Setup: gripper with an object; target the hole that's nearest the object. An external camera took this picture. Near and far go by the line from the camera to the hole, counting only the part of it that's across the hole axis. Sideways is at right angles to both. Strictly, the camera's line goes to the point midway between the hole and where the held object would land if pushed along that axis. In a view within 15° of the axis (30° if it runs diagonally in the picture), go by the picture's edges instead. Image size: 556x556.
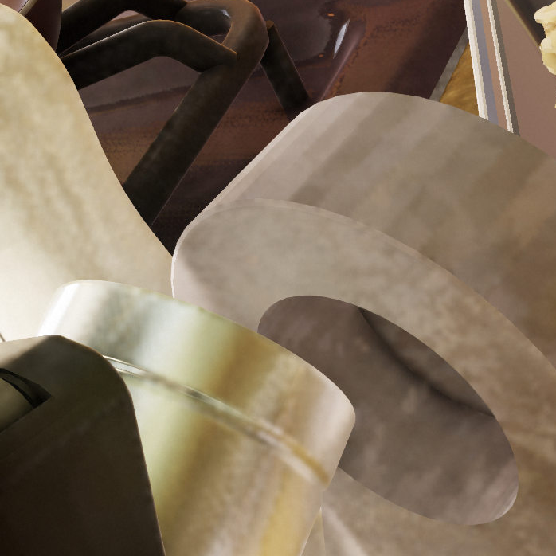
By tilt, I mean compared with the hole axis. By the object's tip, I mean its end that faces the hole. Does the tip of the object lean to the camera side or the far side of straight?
It leans to the camera side, by 11°.

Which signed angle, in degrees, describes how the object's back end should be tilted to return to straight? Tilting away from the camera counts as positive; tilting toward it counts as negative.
-11°

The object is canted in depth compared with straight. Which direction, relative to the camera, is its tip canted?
Toward the camera

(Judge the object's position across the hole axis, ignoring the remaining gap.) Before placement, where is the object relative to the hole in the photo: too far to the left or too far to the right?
It's too far to the left.

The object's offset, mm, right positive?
-29.1 mm

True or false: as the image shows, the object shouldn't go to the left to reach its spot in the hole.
True

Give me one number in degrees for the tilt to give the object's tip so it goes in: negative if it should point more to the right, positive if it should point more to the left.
-17°

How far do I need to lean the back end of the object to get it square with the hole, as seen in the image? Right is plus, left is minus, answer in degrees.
-17°

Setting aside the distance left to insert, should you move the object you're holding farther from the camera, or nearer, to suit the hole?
Farther
